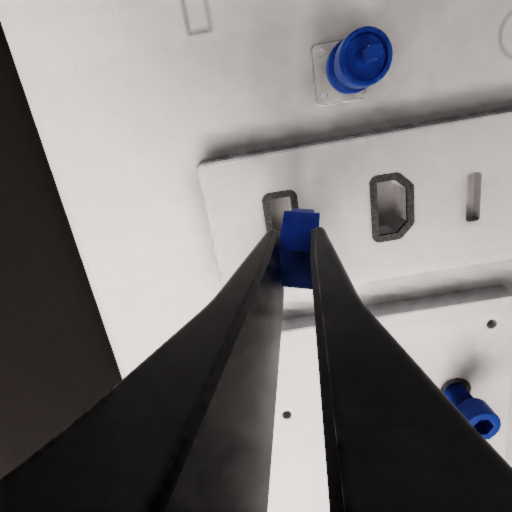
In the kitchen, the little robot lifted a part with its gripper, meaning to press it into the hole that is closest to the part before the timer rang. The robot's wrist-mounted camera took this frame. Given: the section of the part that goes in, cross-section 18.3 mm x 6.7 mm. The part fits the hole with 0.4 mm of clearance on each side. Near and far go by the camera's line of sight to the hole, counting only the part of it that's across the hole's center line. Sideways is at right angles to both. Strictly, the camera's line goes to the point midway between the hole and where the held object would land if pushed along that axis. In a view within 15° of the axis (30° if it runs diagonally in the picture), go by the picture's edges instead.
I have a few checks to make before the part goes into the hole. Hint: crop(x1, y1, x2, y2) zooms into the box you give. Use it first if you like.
crop(240, 180, 360, 300)
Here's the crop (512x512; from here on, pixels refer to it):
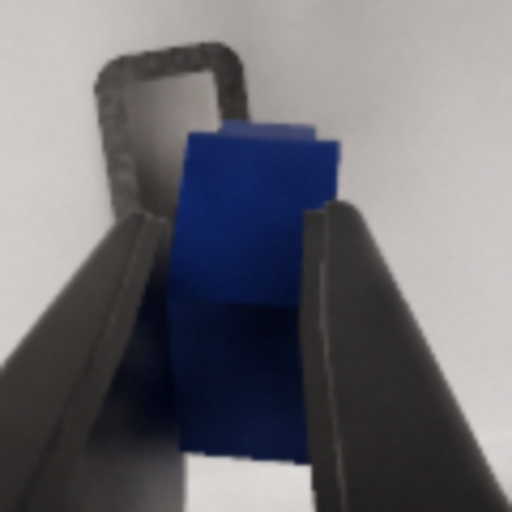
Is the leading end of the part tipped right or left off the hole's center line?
right
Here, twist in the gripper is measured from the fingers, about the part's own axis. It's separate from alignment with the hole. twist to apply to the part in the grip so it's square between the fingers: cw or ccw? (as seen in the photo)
ccw
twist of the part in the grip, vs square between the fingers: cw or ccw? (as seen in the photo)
cw
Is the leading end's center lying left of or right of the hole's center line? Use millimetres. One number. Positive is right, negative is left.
3.7
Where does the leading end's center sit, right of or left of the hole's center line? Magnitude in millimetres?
3.7 mm right
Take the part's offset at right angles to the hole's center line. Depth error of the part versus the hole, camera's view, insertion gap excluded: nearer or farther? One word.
farther
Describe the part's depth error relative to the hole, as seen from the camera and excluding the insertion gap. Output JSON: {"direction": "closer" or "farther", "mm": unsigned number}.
{"direction": "farther", "mm": 2.4}
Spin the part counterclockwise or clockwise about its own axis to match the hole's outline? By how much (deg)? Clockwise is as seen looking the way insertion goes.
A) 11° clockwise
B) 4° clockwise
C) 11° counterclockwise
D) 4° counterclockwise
C
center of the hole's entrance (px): (184, 195)
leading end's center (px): (259, 246)
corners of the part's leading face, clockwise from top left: (221, 119), (316, 125), (295, 366), (206, 359)
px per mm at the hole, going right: 12.6
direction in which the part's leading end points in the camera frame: [0.16, -0.35, 0.92]
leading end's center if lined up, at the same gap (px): (200, 238)
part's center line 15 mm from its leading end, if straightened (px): (292, 312)
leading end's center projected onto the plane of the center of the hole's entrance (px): (238, 203)
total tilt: 10°
